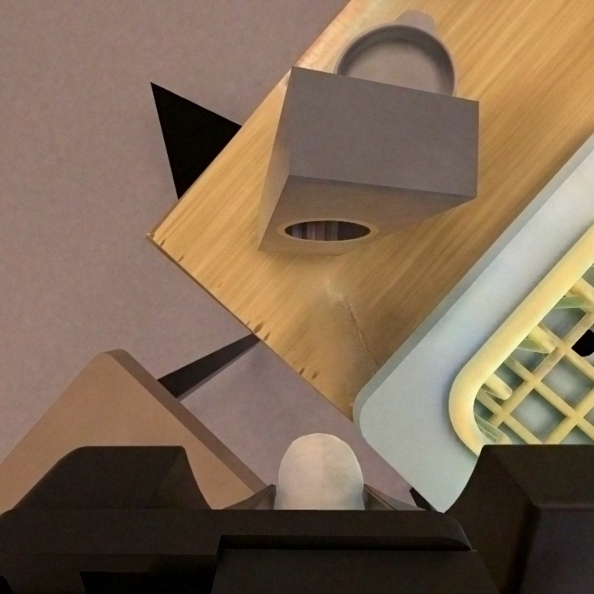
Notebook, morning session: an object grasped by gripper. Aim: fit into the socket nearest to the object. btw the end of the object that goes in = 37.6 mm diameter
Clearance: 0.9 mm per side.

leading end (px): [322, 437]
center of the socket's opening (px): [326, 232]
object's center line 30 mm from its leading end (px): [320, 503]
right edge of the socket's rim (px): [370, 232]
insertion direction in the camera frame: [0.03, -1.00, 0.02]
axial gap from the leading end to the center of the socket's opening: 93.2 mm
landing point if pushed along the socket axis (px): [327, 230]
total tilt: 1°
